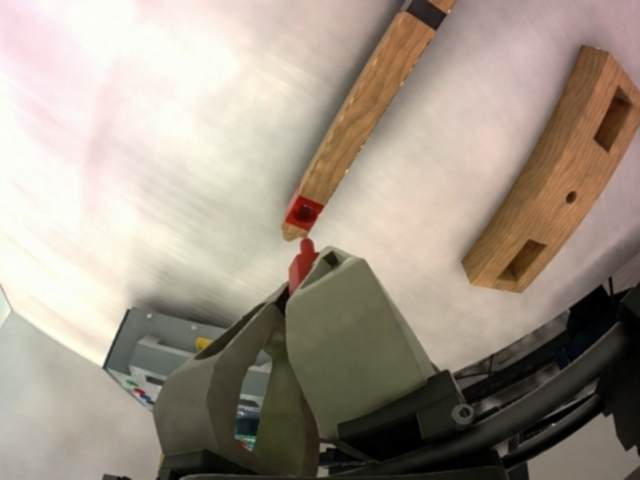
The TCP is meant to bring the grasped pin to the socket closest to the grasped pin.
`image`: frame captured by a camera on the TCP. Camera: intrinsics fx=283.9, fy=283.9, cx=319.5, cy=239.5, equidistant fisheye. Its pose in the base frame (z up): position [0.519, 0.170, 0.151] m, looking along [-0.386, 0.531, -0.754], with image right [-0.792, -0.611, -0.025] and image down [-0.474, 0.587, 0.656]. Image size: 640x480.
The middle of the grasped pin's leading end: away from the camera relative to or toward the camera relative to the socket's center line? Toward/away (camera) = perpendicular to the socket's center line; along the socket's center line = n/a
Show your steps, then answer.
Leading end at (306, 238), socket at (304, 214)
Gap along the axis ≈ 18.8 mm
Pushed straight in, it lands at (308, 216)
Its miss has a component of 2.3 px away from the camera
Scale that way ≈ 1.46 px/mm
Offset = 2.3 / 1.46 = 1.6 mm
=> away

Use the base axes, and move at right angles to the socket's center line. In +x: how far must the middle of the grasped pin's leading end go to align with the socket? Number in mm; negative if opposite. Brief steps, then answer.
Move right ≈ -2.2 mm, along [-0.86, -0.52, 0.00]
Move away from the camera ≈ -1.6 mm, along [-0.52, 0.86, 0.00]
x: -2.2 × -0.86 + -1.6 × -0.52 = 2.7 mm
=> 2.7

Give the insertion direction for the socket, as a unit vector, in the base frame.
[0.00, 0.00, -1.00]

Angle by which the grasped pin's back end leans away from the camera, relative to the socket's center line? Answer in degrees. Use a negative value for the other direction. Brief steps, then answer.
Leading end at (306, 238)
20 mm back along its center line: (309, 264)
If it were straight, that would be at (303, 267)
The difference has a component of 3.9 px toward the camera
At about 1.53 px/mm, that's 3.9 / 1.53 = 2.5 mm
Its back end leans asin(2.5 / 20) = 7° that way, so its leading end points away from the camera
=> -7

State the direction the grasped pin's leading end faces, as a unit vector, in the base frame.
[0.04, 0.17, -0.98]

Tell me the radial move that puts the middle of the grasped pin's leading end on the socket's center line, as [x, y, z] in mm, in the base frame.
[2.6, -0.2, 0.0]

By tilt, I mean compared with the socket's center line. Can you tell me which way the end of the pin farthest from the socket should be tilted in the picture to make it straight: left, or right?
Left

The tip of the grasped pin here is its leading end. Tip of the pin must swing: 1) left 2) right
2

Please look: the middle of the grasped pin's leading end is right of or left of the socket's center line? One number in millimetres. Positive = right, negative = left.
2.2

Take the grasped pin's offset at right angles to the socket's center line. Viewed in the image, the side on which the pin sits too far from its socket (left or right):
Right

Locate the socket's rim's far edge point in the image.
(303, 222)

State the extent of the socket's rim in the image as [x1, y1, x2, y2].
[294, 205, 314, 222]

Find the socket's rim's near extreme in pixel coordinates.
(305, 205)

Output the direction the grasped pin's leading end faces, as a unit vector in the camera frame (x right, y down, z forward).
[-0.11, -0.56, 0.82]
